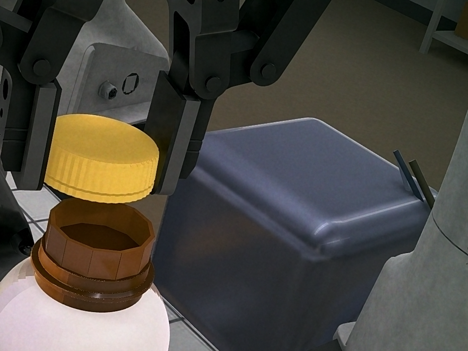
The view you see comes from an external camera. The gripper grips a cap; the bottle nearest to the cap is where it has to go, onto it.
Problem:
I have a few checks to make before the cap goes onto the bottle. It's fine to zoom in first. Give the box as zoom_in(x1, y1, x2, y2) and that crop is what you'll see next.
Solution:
zoom_in(0, 50, 220, 270)
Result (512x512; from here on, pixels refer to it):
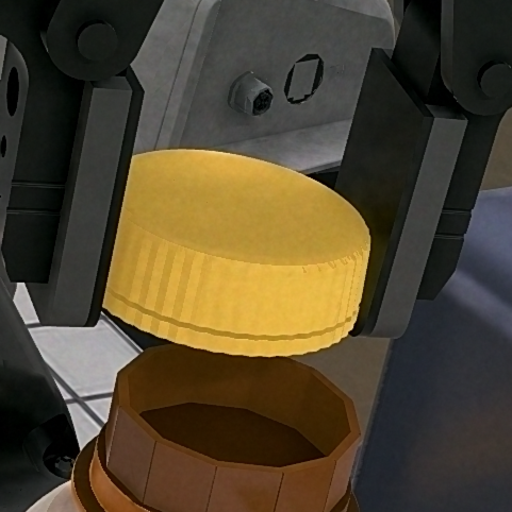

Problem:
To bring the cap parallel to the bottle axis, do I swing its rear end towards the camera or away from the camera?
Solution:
Towards

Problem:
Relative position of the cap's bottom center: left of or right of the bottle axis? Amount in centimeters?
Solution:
Left, 0.64 cm

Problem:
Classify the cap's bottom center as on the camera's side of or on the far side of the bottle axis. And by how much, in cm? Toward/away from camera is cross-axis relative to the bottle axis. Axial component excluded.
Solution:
Far side, 1.46 cm

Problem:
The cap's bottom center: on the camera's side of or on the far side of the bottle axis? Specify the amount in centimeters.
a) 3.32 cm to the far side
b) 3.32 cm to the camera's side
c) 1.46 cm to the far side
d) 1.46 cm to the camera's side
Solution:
c

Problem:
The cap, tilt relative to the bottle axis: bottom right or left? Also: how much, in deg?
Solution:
0°
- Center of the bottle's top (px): (239, 403)
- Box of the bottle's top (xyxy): [117, 339, 360, 471]
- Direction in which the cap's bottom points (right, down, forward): [-0.25, 0.89, 0.39]
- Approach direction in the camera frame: [-0.26, 0.87, 0.43]
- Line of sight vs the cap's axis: 65°

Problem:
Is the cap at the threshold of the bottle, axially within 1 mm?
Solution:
No
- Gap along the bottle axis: 0.88 cm
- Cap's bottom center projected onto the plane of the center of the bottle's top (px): (206, 343)
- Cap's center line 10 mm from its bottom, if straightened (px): (231, 227)
